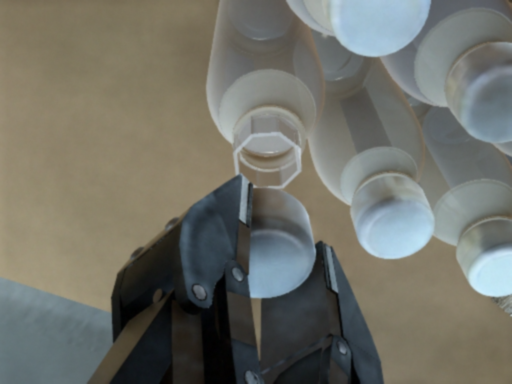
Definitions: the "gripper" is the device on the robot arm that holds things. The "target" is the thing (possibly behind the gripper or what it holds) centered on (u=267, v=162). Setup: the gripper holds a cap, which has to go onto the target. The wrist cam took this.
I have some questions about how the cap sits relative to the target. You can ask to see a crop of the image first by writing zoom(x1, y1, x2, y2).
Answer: zoom(120, 90, 330, 300)
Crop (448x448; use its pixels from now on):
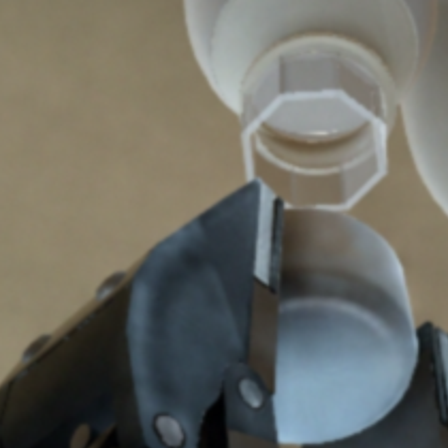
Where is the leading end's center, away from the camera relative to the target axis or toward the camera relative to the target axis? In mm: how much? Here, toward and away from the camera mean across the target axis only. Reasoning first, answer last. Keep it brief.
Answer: Leading end at (300, 292), target at (314, 153)
Gap along the axis ≈ 31.9 mm
Pushed straight on, it lands at (296, 180)
Its miss has a component of 25.6 px away from the camera
Scale that way ≈ 4.73 px/mm
Offset = 25.6 / 4.73 = 5.4 mm
So: away, 5.4 mm
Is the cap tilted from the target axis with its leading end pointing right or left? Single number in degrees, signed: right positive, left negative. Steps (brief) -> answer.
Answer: Leading end at (300, 292)
10 mm back along its center line: (304, 333)
If it were straight, that would be at (301, 335)
The difference has a component of 3.2 px right
At about 6.75 px/mm, that's 3.2 / 6.75 = 0.5 mm
Its back end leans asin(0.5 / 10) = 3° that way, so its leading end points left
So: -3
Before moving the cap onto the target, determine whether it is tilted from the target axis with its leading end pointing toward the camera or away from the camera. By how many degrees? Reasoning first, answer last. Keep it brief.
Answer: Leading end at (300, 292)
10 mm back along its center line: (304, 333)
If it were straight, that would be at (301, 335)
The difference has a component of 1.6 px toward the camera
At about 5.09 px/mm, that's 1.6 / 5.09 = 0.3 mm
Its back end leans asin(0.3 / 10) = 2° that way, so its leading end points away from the camera
So: away, 2°
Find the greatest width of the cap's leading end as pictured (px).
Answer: 209 px
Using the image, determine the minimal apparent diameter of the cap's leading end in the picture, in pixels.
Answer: 165 px
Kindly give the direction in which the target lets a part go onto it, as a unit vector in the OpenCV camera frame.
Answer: [-0.01, -0.58, 0.82]
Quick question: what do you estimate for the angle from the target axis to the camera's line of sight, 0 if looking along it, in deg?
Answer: 32°
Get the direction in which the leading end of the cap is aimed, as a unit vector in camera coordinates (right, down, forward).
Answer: [-0.06, -0.55, 0.83]
